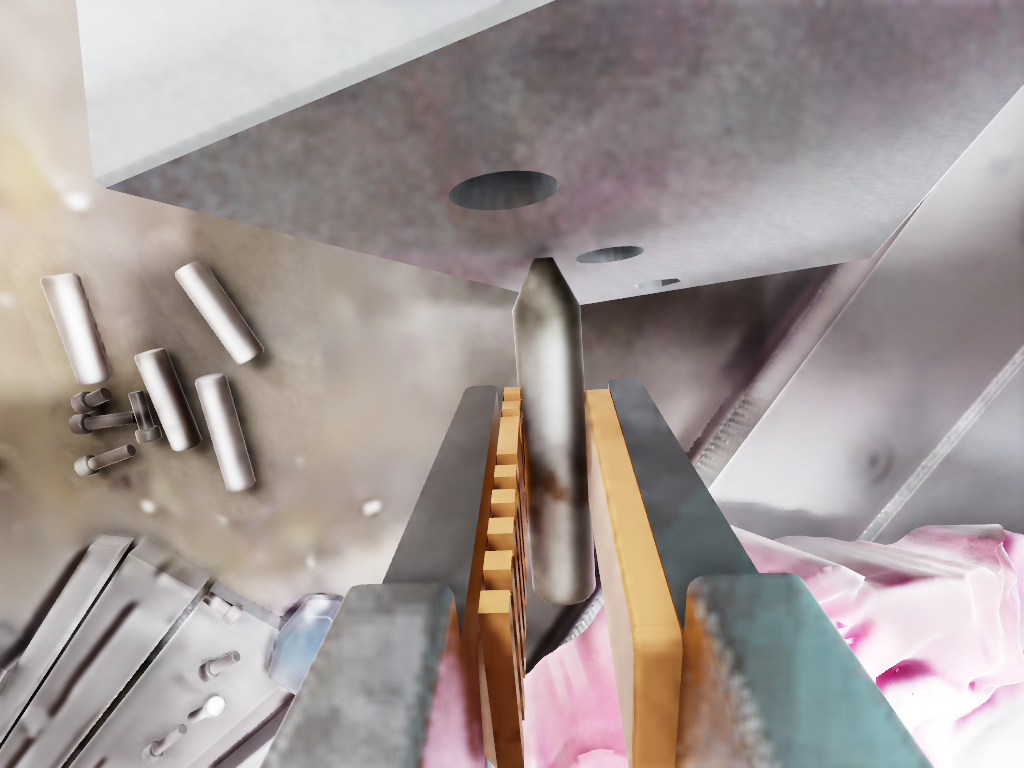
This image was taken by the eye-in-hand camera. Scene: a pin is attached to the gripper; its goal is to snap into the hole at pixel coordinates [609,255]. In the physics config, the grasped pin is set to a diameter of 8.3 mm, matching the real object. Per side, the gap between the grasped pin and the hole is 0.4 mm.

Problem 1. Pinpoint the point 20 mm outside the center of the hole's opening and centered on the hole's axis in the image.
(624, 404)
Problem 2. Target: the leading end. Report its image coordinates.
(542, 258)
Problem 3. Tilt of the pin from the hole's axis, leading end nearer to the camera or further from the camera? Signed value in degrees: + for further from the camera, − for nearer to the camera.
-9.1
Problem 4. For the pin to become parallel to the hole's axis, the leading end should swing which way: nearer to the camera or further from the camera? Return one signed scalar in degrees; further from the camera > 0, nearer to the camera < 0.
9.1
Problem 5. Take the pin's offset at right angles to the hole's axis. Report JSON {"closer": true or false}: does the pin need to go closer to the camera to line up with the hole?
{"closer": false}
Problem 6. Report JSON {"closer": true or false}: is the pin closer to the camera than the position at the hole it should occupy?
{"closer": true}
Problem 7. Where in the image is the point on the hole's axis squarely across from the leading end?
(610, 262)
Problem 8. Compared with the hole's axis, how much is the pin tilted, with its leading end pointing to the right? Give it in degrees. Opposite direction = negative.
2.7
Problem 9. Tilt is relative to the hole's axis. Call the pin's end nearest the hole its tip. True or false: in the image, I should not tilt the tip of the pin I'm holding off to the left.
False
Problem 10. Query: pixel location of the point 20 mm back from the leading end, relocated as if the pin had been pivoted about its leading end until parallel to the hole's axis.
(559, 421)
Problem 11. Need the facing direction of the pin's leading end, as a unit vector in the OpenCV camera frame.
[-0.07, -0.98, -0.16]
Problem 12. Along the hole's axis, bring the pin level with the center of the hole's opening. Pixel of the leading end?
(542, 250)
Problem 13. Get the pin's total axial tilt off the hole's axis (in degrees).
9.5°
